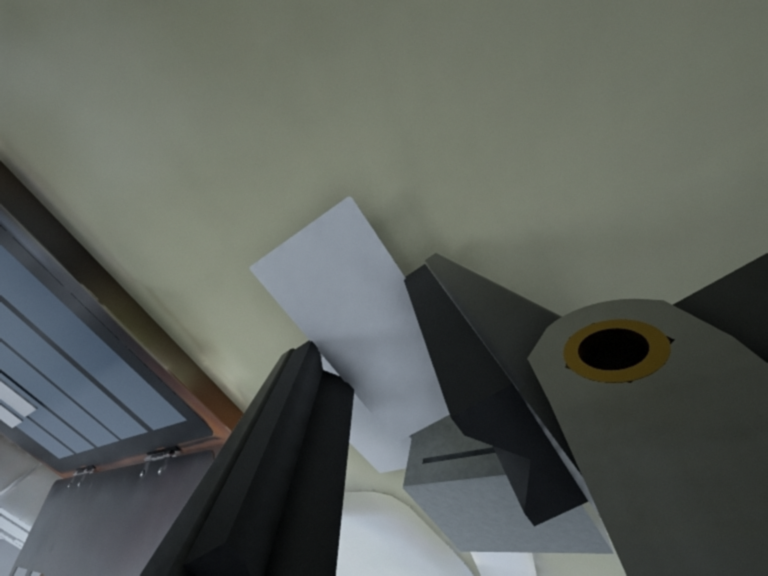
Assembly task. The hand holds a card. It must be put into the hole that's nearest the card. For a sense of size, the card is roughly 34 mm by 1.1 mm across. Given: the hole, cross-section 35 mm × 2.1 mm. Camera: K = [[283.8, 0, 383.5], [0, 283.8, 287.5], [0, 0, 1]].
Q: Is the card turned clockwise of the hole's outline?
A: No.
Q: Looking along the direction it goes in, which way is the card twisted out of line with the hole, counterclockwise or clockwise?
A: It's twisted 19° counterclockwise out of line.
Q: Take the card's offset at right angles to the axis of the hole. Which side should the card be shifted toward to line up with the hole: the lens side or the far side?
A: the lens side
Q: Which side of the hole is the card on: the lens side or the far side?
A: the far side
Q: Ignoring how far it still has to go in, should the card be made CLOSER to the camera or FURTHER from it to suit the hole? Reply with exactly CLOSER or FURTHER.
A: CLOSER
